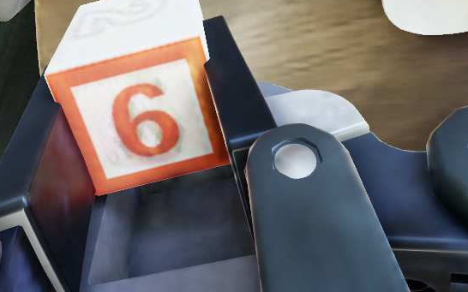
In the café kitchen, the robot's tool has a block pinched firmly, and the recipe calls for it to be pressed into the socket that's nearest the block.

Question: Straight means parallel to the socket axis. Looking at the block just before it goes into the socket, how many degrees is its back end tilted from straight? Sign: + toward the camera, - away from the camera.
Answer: +2°

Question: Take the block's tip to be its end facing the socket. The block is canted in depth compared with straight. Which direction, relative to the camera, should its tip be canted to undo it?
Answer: Toward the camera

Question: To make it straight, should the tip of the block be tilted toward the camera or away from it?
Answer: The tip should be tilted 2° toward the camera.

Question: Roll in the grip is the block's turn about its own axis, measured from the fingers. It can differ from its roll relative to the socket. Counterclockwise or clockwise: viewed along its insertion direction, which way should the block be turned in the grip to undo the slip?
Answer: It should be turned counterclockwise in the grip.

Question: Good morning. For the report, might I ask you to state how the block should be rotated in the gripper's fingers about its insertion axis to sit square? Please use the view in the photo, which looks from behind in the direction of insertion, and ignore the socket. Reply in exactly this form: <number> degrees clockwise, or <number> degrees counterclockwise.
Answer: 3 degrees counterclockwise

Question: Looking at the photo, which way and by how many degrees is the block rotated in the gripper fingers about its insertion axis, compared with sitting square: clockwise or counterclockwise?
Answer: clockwise, 3°

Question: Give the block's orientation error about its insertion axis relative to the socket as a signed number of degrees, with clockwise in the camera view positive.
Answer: -2°

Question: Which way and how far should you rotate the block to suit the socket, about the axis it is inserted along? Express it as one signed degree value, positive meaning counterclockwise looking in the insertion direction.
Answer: -2°

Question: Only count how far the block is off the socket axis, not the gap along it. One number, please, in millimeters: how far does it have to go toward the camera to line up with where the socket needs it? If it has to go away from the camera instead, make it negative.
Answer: +11.6 mm

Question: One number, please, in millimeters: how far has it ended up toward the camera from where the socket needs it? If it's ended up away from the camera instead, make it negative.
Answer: -11.6 mm

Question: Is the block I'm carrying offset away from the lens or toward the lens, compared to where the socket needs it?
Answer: It's offset away from the lens.
